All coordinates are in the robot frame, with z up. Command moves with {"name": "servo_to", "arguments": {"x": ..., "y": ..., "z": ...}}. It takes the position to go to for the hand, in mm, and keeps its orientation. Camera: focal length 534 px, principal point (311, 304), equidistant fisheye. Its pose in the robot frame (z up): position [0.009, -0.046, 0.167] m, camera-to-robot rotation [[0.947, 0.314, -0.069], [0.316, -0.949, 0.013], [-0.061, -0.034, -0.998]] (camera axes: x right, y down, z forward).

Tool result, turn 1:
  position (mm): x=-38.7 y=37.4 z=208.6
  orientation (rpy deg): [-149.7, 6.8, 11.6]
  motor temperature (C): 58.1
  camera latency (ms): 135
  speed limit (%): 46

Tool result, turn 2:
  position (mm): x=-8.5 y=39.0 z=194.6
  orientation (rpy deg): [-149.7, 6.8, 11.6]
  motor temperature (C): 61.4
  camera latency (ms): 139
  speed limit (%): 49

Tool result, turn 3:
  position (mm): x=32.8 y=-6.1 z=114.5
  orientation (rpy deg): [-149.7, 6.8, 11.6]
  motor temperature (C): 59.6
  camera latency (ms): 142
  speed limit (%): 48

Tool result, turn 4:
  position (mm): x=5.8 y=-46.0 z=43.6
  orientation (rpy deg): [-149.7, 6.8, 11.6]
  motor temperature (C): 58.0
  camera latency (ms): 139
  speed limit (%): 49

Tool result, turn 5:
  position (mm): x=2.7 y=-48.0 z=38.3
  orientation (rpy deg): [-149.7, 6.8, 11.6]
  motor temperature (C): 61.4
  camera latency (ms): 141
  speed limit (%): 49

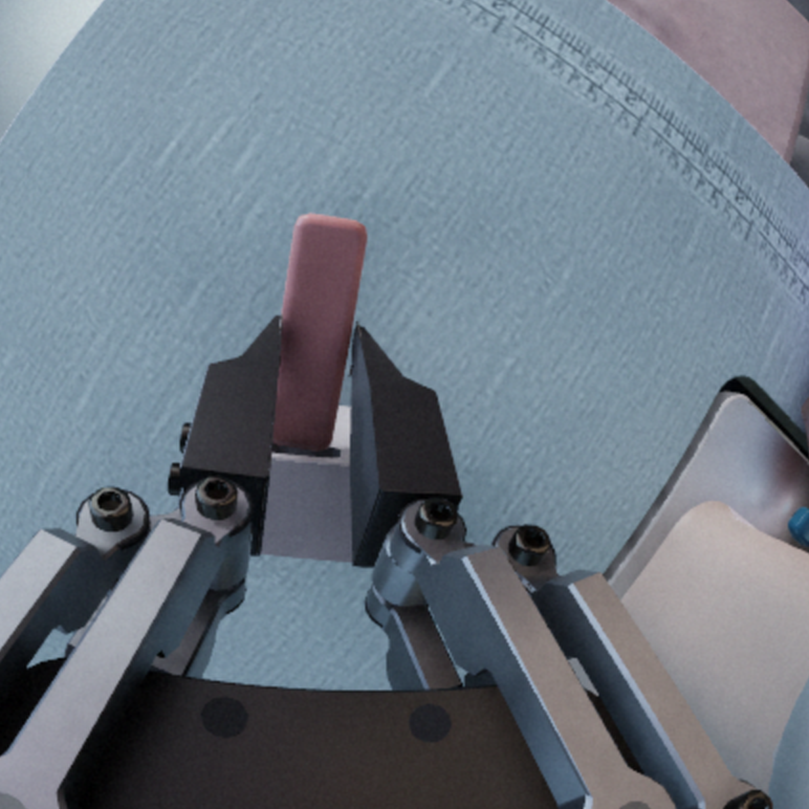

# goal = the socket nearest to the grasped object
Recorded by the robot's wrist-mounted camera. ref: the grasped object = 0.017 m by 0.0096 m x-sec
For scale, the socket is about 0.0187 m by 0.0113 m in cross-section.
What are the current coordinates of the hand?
x=2.7 y=-48.0 z=38.3

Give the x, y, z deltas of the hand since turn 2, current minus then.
x=11.2 y=-87.0 z=-156.3

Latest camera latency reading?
141 ms
